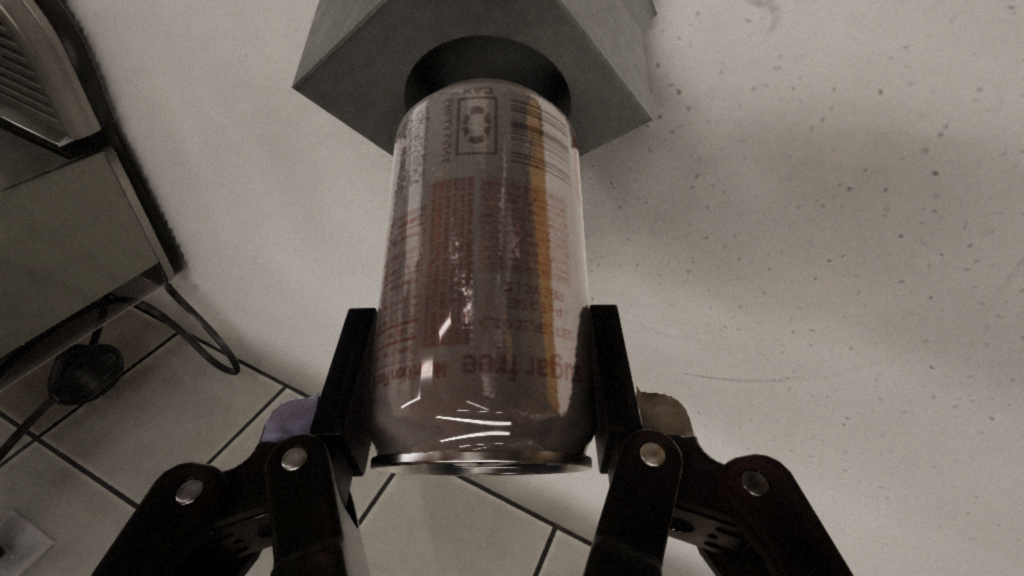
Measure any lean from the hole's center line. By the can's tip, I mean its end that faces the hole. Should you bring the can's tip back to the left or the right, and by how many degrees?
The right, 2°
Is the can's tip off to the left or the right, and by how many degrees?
The left, 2°
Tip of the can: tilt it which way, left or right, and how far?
2° to the right
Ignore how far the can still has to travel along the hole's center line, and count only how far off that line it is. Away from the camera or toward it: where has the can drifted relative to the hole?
Toward it
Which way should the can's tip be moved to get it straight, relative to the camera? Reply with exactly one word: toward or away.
away
